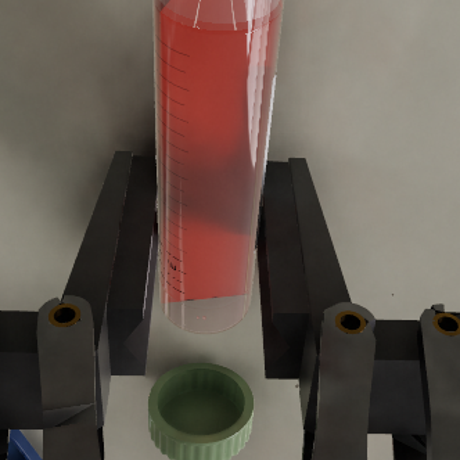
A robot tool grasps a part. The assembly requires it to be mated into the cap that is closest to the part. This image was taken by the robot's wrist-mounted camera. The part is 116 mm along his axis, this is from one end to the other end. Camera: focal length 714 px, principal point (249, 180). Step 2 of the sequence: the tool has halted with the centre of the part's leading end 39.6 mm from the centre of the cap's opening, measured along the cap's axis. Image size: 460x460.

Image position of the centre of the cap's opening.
(201, 400)
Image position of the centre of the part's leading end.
(205, 296)
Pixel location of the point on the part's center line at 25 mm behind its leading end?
(208, 240)
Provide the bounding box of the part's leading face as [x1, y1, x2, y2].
[159, 261, 250, 334]
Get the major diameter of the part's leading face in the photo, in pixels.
91
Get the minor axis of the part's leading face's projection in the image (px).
73
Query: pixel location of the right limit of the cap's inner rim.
(245, 401)
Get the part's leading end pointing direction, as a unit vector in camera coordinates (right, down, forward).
[-0.07, 0.73, 0.67]
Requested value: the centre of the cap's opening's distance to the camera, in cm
24.2 cm
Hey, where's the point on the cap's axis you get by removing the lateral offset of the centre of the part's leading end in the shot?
(205, 305)
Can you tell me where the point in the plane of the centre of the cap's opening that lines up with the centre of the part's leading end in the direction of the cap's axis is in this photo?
(200, 391)
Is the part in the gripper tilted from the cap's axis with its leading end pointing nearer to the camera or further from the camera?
Further
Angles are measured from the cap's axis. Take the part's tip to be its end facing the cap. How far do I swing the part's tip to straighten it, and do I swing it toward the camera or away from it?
13°, toward the camera
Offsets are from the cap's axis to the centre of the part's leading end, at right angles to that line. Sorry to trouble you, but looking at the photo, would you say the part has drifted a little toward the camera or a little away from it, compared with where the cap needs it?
away
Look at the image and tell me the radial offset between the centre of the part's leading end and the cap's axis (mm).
4.0
